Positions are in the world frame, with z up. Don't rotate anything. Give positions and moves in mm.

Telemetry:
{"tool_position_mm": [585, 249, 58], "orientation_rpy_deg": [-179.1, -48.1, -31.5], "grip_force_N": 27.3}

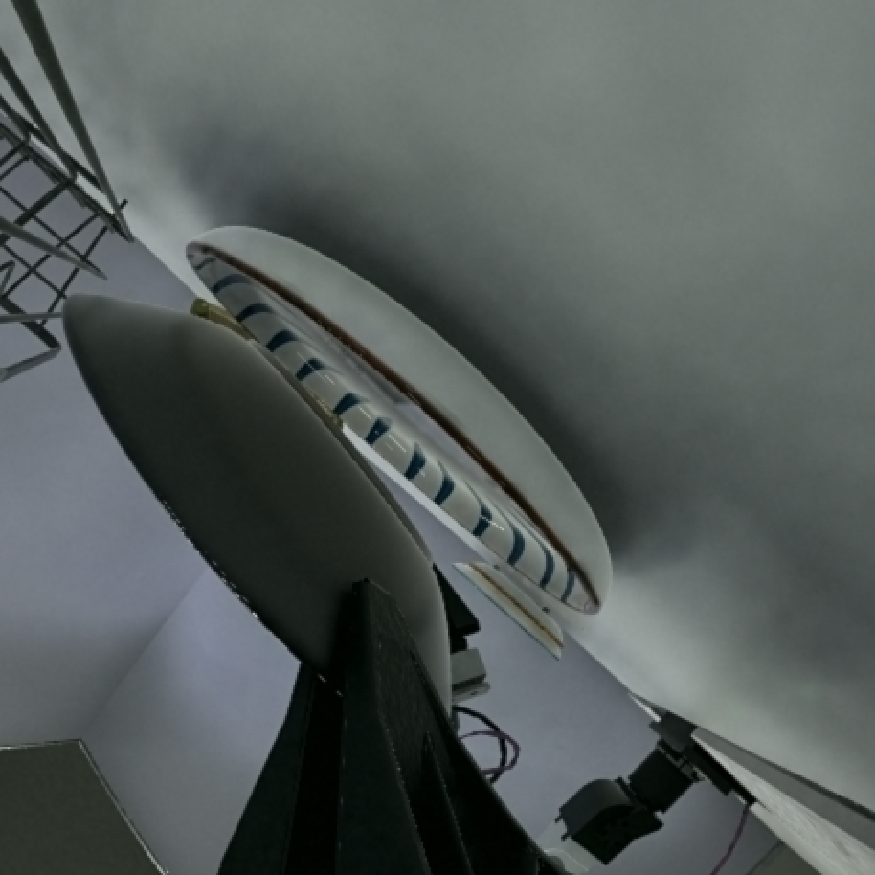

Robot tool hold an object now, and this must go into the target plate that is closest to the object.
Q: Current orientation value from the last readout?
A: [-179.1, -48.1, -31.5]

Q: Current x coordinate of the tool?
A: 585

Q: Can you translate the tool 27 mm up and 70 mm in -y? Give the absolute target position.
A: [585, 179, 85]
